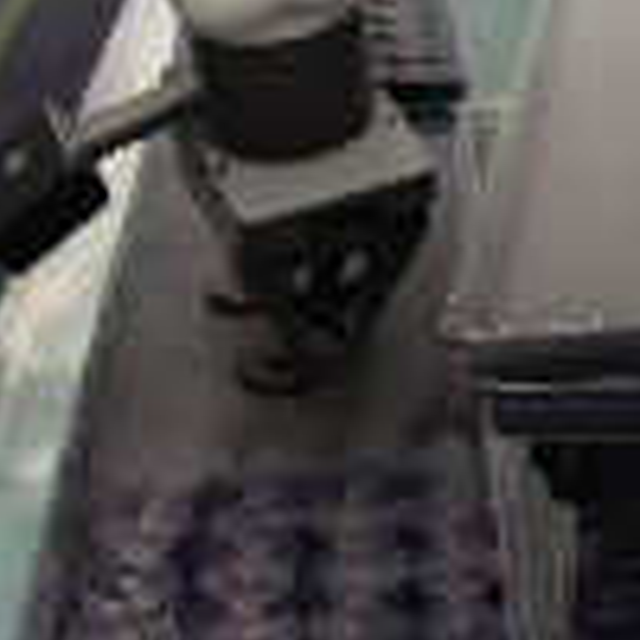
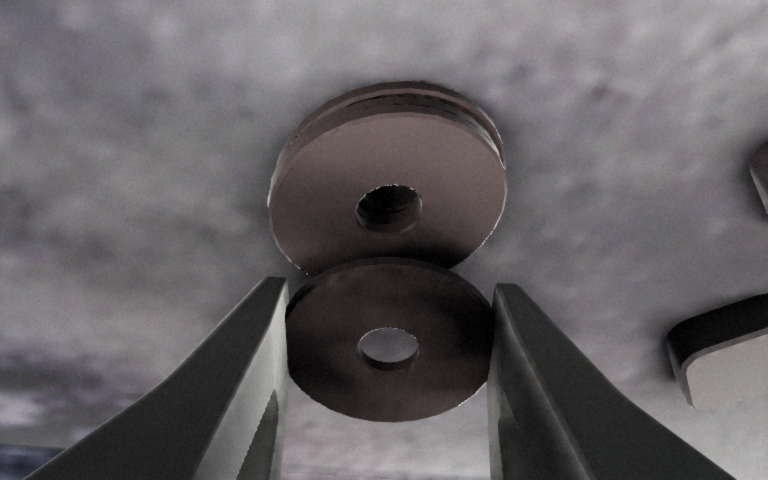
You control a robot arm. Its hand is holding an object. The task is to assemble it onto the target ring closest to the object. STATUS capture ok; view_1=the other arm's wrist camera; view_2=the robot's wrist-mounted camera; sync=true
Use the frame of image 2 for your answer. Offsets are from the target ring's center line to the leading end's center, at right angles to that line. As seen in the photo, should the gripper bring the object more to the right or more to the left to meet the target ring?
It should bring it more to the right.
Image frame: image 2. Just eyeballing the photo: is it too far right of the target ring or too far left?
It's too far left.
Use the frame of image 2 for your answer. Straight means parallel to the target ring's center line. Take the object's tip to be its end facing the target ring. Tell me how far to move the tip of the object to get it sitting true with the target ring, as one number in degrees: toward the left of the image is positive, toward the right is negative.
8°
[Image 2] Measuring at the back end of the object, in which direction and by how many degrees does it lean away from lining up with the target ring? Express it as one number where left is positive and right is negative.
+8°
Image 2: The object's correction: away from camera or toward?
Toward the camera.
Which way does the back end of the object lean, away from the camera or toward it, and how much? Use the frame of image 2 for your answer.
Toward the camera, 9 degrees.
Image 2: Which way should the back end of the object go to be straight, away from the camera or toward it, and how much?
Away from the camera, 9 degrees.
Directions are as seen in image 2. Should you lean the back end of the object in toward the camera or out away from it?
away
